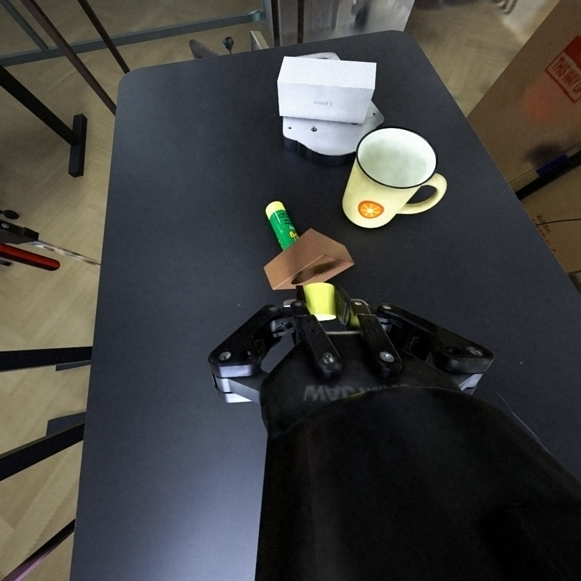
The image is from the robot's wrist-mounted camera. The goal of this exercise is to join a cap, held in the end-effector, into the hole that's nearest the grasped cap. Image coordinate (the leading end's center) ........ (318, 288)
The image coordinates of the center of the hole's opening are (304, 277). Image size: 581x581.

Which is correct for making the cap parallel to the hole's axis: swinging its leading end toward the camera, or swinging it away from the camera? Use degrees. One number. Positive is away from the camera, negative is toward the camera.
-8.6
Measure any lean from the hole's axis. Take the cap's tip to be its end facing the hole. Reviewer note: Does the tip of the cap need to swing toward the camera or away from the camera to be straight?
The tip needs to swing 8.6° toward the camera.
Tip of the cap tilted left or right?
Right
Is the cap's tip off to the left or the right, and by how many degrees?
The right, 21.3°
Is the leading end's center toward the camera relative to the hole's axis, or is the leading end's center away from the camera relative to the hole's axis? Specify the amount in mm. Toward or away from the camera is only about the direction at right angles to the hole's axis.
Hard to tell from this view: probably between 25.0 mm toward and 9.0 mm toward. I'd look again from closer, or from another side.
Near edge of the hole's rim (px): (302, 273)
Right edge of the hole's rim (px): (317, 271)
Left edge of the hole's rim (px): (291, 283)
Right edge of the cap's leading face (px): (333, 286)
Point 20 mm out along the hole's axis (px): (312, 294)
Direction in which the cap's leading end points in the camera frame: [0.00, -0.95, 0.31]
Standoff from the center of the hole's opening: 19.0 mm
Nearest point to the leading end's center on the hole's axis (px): (311, 293)
